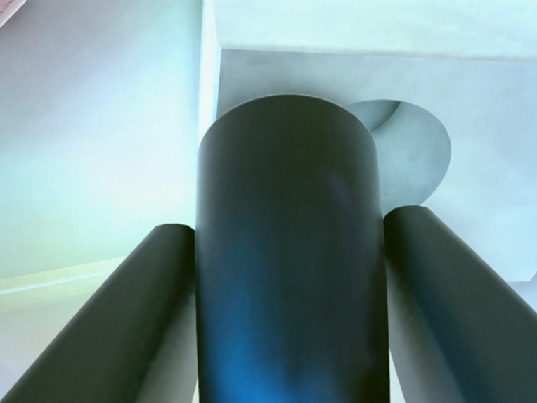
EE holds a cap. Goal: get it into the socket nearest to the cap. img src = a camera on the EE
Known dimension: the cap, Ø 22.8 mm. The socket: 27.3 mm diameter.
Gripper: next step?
Swing the cap's back end 7° to the right, pivoting on its leading end. Move the cap 9.6 mm to the right and 13.3 mm further from the camera. Then slide it straight in.
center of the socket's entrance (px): (361, 173)
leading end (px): (286, 163)
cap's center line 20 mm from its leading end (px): (290, 298)
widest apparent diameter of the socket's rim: 183 px
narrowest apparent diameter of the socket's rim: 125 px
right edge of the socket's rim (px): (451, 148)
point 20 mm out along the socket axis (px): (398, 281)
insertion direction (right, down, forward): [-0.12, -0.72, 0.68]
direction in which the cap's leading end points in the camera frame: [0.00, -0.75, 0.66]
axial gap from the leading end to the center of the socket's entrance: 7.2 mm
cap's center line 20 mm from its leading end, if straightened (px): (314, 292)
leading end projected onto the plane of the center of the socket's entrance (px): (278, 127)
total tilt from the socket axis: 7°
